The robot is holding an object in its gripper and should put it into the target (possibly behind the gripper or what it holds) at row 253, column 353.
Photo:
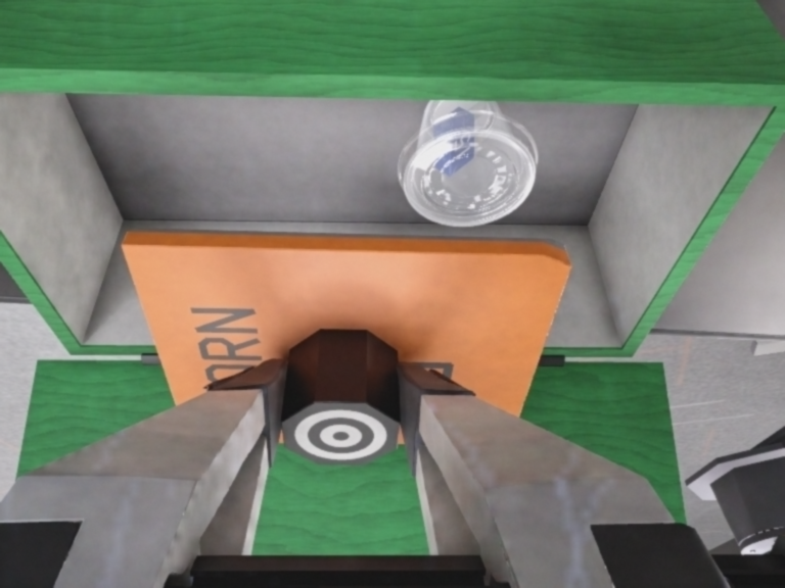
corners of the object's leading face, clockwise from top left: (131, 225), (566, 236), (506, 422), (193, 418)
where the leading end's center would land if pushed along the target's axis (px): (354, 256)
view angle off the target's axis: 50°
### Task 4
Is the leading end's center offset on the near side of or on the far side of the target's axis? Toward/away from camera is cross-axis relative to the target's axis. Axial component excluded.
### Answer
far side
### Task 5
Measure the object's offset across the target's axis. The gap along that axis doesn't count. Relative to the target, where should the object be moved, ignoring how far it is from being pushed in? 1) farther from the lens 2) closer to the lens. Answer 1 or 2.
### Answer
2
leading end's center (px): (352, 341)
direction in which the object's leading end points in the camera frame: [-0.02, -0.71, 0.70]
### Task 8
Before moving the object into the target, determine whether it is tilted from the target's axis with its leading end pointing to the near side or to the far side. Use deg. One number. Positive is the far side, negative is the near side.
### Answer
8
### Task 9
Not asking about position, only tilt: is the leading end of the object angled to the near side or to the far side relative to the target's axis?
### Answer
far side
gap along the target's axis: 30 mm
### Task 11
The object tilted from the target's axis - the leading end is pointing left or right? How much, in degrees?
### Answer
0°
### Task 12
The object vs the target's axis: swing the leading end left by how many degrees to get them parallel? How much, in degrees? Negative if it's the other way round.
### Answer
0
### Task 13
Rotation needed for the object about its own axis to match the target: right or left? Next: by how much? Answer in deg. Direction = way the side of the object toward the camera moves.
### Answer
left, 1°
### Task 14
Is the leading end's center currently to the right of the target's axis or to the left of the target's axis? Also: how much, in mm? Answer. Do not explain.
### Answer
0 mm
